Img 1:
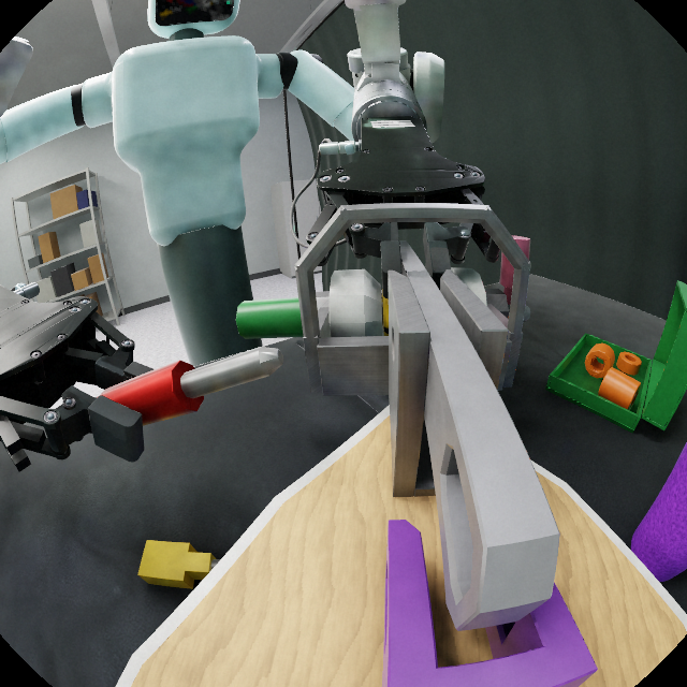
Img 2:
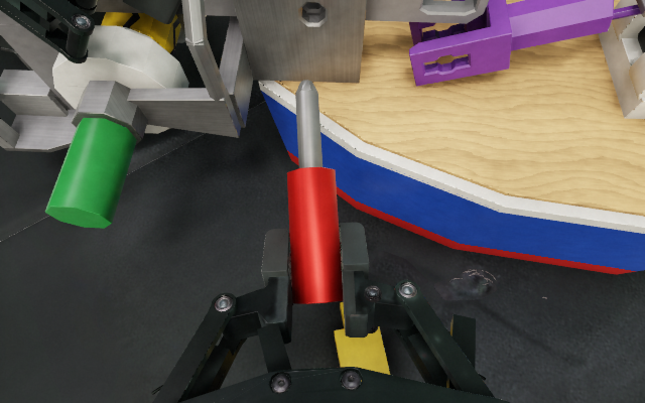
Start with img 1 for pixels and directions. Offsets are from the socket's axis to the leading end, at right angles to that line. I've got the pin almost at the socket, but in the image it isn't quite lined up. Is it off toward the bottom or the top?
bottom
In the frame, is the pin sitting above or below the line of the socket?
Below
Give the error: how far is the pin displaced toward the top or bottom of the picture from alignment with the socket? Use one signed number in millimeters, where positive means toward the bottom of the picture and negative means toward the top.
+1.8 mm
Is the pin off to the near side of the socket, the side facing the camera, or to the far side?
far
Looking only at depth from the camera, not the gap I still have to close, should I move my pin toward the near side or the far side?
Toward the near side.
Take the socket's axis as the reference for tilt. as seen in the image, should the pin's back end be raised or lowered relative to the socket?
it should be raised.
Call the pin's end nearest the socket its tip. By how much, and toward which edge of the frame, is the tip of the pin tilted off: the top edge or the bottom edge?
16° toward the top edge
